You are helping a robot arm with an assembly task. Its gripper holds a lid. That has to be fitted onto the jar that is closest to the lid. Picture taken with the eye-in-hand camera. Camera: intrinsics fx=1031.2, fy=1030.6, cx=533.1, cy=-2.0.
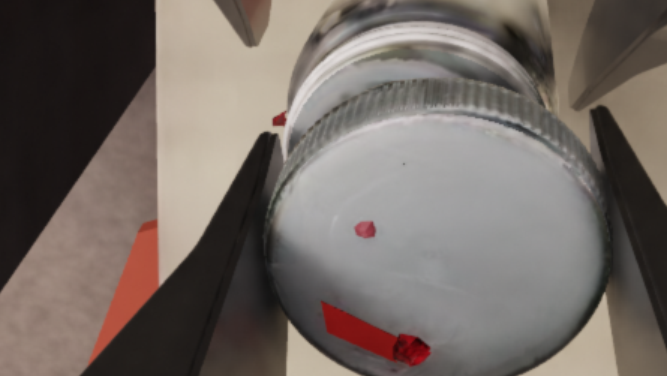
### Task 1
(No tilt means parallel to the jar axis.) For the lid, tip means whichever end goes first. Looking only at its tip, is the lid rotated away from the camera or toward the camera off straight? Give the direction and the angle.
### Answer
Toward the camera, 2°

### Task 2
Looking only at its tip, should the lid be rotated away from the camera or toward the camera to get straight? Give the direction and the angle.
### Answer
Away from the camera, 2°

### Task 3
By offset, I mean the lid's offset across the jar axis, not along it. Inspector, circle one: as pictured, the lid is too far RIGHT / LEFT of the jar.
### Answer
Right

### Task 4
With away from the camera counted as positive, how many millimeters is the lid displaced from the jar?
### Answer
0.9 mm

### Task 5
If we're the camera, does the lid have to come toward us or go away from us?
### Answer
toward us

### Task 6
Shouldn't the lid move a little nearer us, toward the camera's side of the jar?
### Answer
Yes
